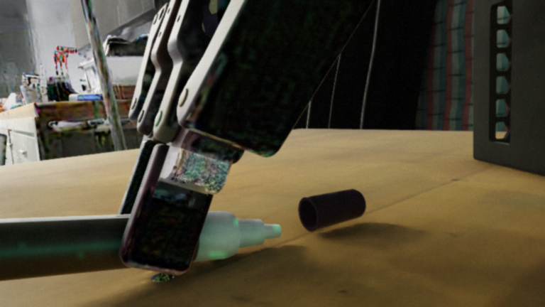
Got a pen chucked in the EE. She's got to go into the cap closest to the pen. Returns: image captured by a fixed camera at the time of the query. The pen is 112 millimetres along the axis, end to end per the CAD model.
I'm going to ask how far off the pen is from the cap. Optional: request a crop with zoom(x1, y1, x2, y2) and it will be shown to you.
zoom(190, 147, 350, 307)
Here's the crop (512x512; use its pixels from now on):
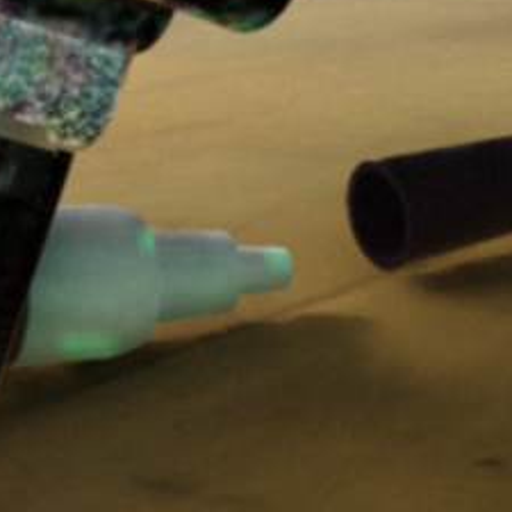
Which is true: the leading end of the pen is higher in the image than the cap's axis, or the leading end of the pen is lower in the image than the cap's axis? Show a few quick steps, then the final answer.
Leading end at (282, 268), cap at (378, 215)
Gap along the axis ≈ 15.1 mm
Pushed straight in, it lands at (381, 243)
Its miss has a component of 28.0 px toward the bottom of the picture
Scale that way ≈ 7.86 px/mm
Offset = 28.0 / 7.86 = 3.6 mm
So: Lower
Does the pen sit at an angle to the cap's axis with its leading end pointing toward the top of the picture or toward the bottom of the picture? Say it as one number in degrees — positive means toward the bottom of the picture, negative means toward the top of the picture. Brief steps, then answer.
Leading end at (282, 268)
20 mm back along its center line: (133, 278)
If it were straight, that would be at (135, 305)
The difference has a component of 26.6 px toward the top of the picture
At about 8.79 px/mm, that's 26.6 / 8.79 = 3.0 mm
Its rear end leans asin(3.0 / 20) = 9° that way, so its leading end points toward the bottom of the picture
So: 9
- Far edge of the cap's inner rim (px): (354, 221)
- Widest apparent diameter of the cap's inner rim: 92 px
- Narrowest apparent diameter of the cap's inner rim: 50 px
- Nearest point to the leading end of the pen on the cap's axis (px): (278, 239)
